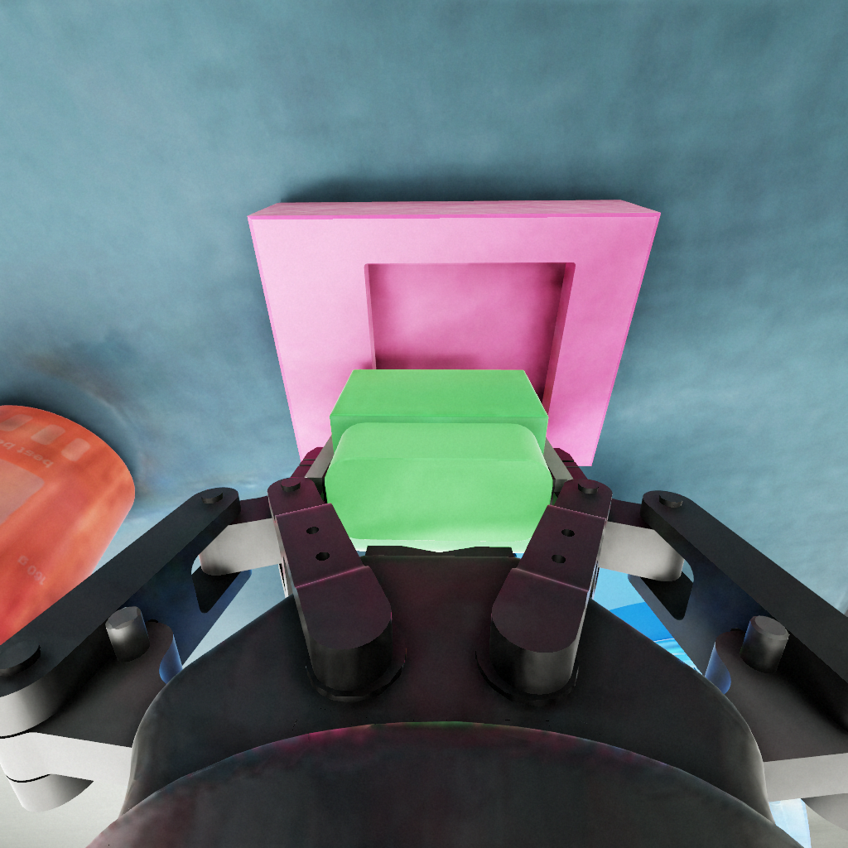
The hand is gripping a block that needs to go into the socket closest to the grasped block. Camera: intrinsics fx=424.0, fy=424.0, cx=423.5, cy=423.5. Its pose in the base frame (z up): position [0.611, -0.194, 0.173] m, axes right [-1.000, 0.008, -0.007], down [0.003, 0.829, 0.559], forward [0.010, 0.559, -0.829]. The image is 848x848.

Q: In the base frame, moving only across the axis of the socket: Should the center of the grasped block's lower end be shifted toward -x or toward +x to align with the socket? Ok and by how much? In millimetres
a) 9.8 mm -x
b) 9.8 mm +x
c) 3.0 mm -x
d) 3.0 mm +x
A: a

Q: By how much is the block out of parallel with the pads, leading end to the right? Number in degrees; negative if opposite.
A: 0

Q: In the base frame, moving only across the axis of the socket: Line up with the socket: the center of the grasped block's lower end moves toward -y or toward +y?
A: -y

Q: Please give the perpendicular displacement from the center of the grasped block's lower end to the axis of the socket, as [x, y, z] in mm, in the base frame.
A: [-9.8, -32.9, 0.0]

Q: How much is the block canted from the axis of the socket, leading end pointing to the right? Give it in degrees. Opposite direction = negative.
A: +1

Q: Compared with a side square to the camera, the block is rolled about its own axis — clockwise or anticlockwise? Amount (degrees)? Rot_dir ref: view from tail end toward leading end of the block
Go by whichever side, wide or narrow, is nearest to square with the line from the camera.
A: 0°

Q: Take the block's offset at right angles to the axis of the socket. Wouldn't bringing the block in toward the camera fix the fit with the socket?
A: Yes

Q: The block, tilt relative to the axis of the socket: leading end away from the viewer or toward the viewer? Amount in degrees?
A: away, 7°

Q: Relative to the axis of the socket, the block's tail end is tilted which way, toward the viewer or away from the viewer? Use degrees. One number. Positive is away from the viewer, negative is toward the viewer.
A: -7

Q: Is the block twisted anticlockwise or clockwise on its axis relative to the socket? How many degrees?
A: 0°

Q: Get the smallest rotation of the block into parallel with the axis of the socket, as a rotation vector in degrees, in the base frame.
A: [-7, -1, 0]

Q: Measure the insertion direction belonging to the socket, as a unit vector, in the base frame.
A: [0.00, 0.00, -1.00]
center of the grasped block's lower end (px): (437, 444)
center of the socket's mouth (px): (464, 359)
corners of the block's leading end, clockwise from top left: (352, 369), (525, 369), (510, 508), (364, 506)
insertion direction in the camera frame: [0.01, -0.56, 0.83]
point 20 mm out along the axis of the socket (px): (469, 386)
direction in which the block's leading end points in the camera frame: [0.03, -0.46, 0.89]
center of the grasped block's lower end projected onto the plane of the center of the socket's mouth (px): (437, 433)
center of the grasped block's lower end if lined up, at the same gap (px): (466, 368)
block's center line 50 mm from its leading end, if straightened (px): (440, 545)
